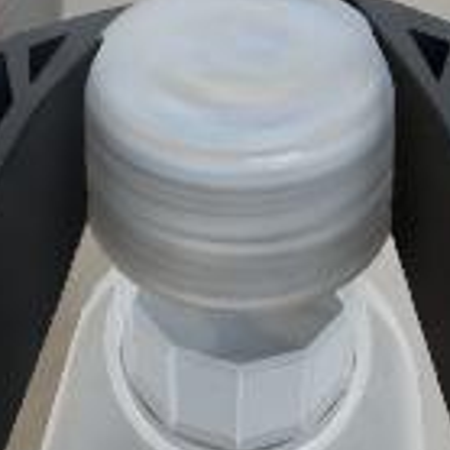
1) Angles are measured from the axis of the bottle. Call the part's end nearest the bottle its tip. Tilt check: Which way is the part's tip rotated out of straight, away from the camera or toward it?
The tip is rotated 9° toward the camera.

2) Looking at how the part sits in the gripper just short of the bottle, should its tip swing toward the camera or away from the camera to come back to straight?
Its tip should swing 9° away from the camera.

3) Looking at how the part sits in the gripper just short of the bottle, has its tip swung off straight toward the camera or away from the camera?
Its tip has swung 9° toward the camera.

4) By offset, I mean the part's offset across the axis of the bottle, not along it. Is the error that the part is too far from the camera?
Yes

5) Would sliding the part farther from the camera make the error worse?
Yes

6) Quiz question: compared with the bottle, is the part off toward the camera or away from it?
Away from it
